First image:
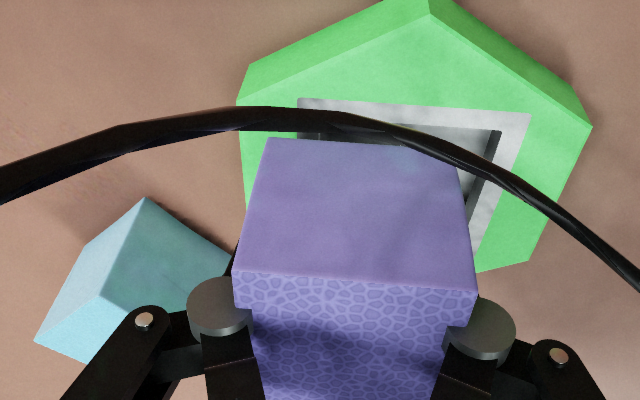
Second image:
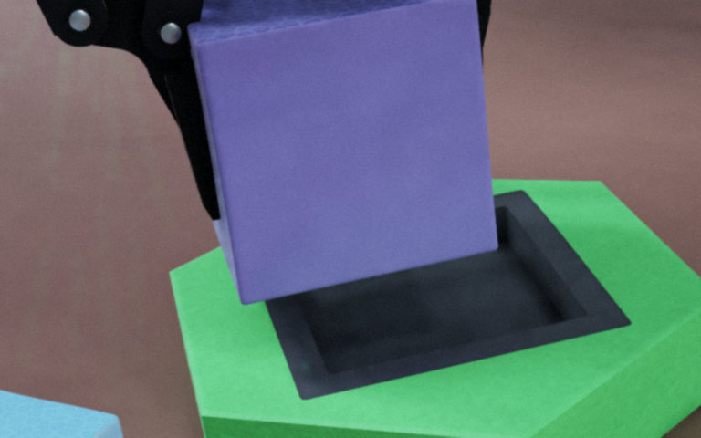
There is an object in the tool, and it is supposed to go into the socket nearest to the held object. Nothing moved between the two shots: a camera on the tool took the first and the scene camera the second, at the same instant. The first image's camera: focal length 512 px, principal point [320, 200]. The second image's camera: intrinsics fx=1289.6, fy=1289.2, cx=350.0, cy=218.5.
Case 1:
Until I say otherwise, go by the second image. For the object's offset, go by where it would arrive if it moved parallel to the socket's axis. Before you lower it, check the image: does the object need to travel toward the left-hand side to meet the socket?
No
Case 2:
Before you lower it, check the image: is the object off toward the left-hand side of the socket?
Yes
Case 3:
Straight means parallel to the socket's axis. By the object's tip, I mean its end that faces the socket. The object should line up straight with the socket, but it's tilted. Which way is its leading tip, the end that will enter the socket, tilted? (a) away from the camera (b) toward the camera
b
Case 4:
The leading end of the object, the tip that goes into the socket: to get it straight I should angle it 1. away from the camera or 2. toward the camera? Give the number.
1
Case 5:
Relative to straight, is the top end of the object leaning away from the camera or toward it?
It leans 4 degrees away from the camera.
